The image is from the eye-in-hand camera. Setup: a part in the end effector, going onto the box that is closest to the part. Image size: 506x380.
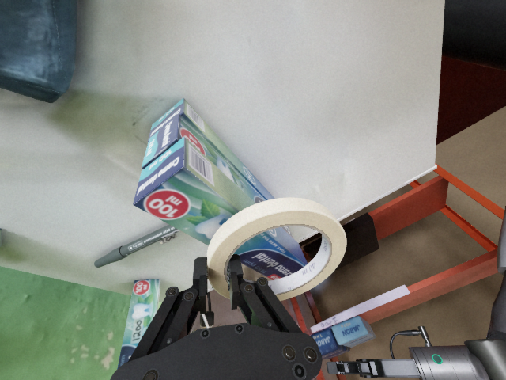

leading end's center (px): (275, 251)
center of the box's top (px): (249, 247)
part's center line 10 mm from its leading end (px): (278, 261)
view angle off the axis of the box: 59 deg
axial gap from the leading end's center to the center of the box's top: 10.4 mm
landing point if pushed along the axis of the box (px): (271, 240)
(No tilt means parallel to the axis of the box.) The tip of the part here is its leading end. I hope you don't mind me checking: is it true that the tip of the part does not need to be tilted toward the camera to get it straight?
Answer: No
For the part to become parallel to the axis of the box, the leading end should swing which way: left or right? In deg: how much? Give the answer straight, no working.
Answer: left, 1 deg
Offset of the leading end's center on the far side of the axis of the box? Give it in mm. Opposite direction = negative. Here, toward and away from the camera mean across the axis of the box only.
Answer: -0.5
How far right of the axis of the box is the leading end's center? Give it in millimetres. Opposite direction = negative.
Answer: 18.8
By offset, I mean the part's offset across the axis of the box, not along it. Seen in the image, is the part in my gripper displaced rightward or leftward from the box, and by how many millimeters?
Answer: Rightward, 18.8 mm
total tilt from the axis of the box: 8 deg
